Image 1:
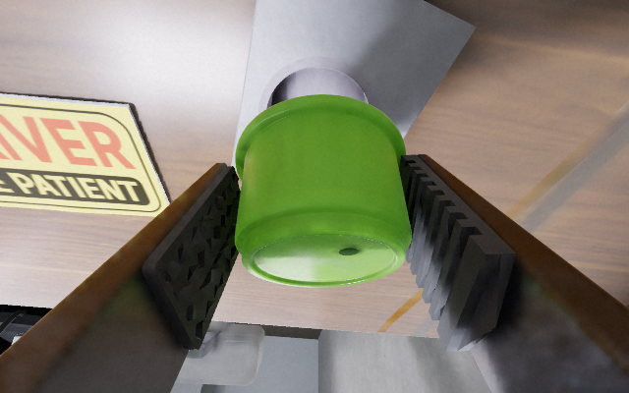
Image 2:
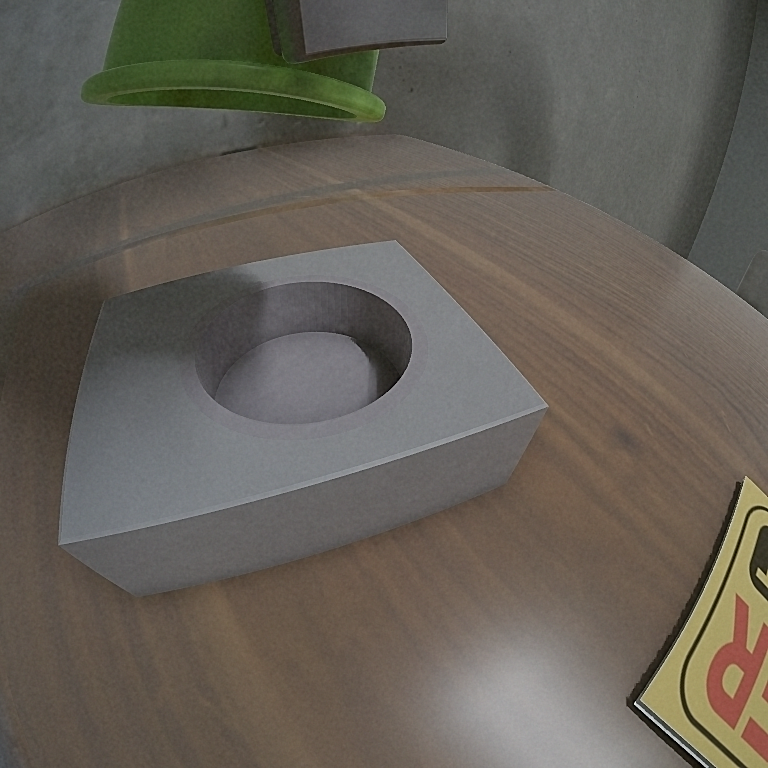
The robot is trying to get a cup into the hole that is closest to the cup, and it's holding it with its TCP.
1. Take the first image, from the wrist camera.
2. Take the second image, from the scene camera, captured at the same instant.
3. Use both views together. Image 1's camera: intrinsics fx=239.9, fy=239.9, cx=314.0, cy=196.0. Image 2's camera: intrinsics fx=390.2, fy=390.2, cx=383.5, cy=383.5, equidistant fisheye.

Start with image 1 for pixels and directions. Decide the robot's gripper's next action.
Swing the cup's rear end 15 deg closer to the camera, pivoting on its leading end. Move the cup 1 mm left and 10 mm farther from the camera. Then slide it straight in.
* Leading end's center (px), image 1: x=320, y=167
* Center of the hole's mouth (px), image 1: x=317, y=124
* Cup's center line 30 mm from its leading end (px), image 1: x=323, y=261
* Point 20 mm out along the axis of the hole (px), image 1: x=317, y=142
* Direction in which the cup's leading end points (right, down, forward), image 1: [-0.01, -0.82, 0.57]
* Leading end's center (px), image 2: x=232, y=102
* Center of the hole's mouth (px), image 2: x=301, y=337
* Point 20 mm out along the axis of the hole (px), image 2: x=295, y=263
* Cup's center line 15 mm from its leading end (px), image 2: x=250, y=21
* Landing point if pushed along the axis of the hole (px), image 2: x=264, y=352
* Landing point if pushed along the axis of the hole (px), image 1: x=320, y=104
